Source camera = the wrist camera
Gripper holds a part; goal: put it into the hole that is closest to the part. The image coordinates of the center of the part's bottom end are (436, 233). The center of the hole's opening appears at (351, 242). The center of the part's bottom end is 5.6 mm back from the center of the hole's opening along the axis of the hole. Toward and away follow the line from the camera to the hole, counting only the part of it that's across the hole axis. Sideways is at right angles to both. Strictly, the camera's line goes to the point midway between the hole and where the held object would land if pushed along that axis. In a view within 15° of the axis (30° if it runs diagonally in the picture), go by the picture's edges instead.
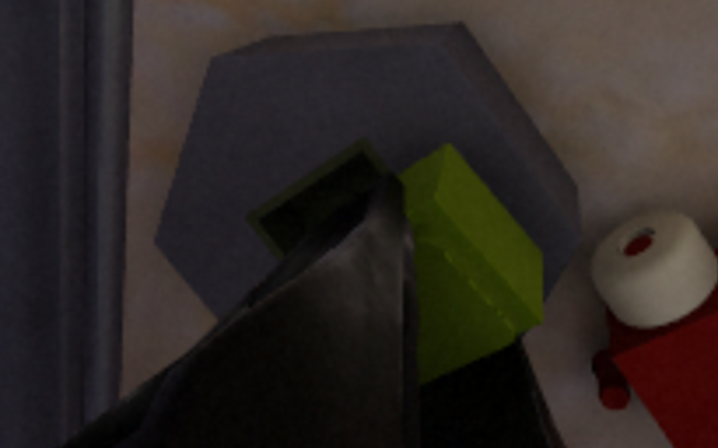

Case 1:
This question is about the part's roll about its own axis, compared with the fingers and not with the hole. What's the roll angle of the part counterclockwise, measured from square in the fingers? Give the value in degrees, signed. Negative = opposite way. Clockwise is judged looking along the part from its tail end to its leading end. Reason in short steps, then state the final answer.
Across its leading end, its midline runs from (387, 179) to (481, 283)
Square in the fingers, that would run from (390, 178) to (479, 284)
So it's rolled about 2° counterclockwise
Final answer: 2

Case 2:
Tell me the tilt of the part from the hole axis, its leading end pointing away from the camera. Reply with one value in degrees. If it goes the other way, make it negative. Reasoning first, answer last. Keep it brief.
Leading end at (436, 233)
20 mm back along its center line: (419, 304)
If it were straight, that would be at (413, 289)
The difference has a component of 11.6 px away from the camera
At about 4.77 px/mm, that's 11.6 / 4.77 = 2.4 mm
Its tail end leans asin(2.4 / 20) = 7° that way, so its leading end points toward the camera
Final answer: -7

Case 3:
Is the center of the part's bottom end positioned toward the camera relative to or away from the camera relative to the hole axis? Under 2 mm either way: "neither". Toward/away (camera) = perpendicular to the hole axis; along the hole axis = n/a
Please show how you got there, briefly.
Leading end at (436, 233), hole at (351, 242)
Gap along the axis ≈ 5.6 mm
Pushed straight in, it lands at (441, 220)
Its miss has a component of 62.9 px toward the camera
Scale that way ≈ 3.91 px/mm
Offset = 62.9 / 3.91 = 16.1 mm
Final answer: toward

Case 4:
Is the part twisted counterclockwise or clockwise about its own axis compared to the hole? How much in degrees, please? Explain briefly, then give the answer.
Across its leading end, its midline runs from (387, 179) to (481, 283)
Matched to the hole, that would run from (388, 179) to (481, 284)
So it's rolled about 1° counterclockwise
Final answer: counterclockwise, 1°
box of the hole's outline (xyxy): [256, 150, 449, 326]
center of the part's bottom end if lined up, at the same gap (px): (342, 255)
